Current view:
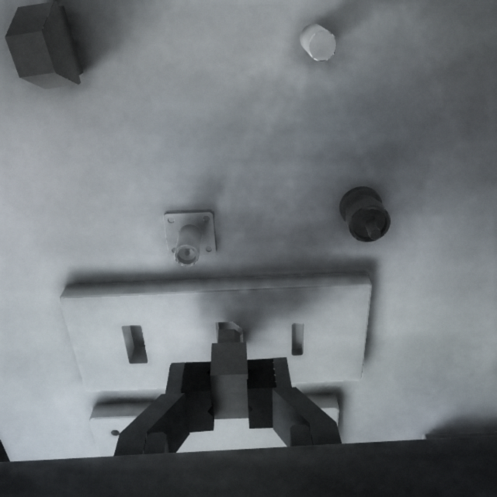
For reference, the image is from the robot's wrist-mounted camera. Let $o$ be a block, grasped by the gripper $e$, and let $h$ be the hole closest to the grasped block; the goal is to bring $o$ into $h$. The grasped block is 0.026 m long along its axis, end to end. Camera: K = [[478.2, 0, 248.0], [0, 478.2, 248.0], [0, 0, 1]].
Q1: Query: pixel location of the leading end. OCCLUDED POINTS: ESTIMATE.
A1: (229, 345)
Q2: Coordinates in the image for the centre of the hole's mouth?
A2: (229, 341)
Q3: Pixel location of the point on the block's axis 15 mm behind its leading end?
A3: (229, 374)
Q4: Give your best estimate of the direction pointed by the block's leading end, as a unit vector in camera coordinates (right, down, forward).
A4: [-0.04, -0.50, 0.87]
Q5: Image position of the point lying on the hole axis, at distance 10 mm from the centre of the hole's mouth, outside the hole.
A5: (229, 358)
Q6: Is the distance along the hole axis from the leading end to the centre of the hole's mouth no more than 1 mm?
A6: No
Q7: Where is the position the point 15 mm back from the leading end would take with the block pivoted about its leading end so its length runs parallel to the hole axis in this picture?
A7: (229, 374)
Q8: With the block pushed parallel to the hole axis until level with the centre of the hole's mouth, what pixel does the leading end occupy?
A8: (230, 338)
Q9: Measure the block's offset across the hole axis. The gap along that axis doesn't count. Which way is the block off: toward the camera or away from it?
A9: Toward the camera, 2 mm.
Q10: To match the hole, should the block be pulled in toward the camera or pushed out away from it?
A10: Pushed out
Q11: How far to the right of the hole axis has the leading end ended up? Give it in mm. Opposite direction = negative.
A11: 0
